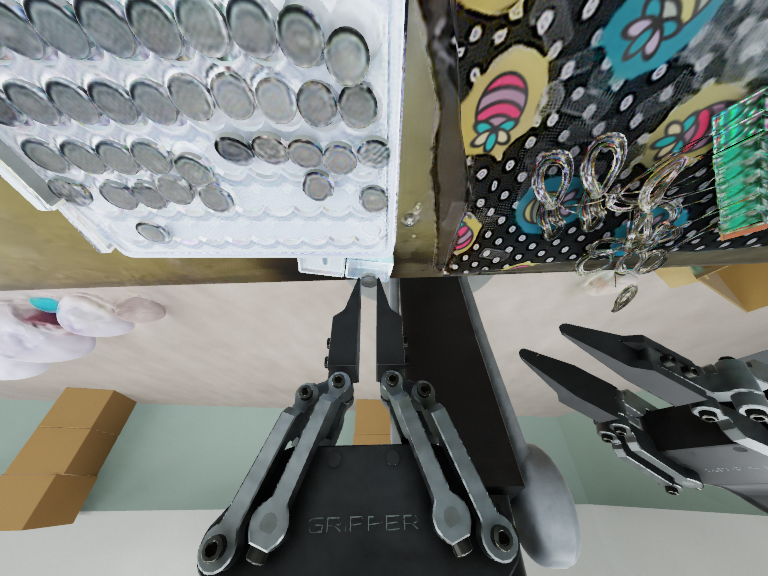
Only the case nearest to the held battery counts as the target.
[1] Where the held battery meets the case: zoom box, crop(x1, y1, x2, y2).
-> crop(310, 210, 410, 310)
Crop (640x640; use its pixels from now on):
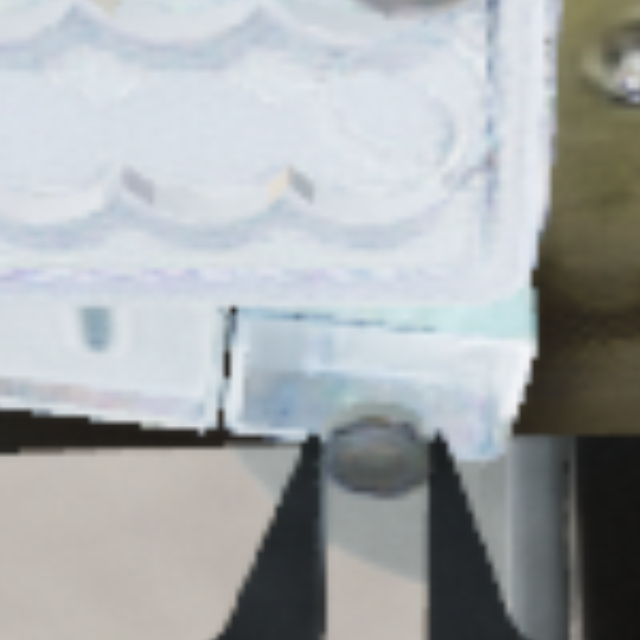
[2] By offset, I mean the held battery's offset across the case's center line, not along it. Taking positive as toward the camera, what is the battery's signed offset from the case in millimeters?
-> -4 mm
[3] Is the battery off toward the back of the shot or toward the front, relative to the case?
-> Toward the back
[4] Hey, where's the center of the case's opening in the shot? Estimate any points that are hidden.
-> (375, 388)
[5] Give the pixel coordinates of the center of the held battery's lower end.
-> (377, 437)
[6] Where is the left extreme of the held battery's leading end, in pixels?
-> (316, 435)
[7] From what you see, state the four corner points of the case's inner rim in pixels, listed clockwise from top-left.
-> (250, 315), (521, 349), (489, 454), (237, 425)
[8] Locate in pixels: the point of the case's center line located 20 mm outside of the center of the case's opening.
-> (368, 562)
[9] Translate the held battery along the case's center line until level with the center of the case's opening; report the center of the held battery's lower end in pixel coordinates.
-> (377, 415)
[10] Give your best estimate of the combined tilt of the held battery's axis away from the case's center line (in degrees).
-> 3°
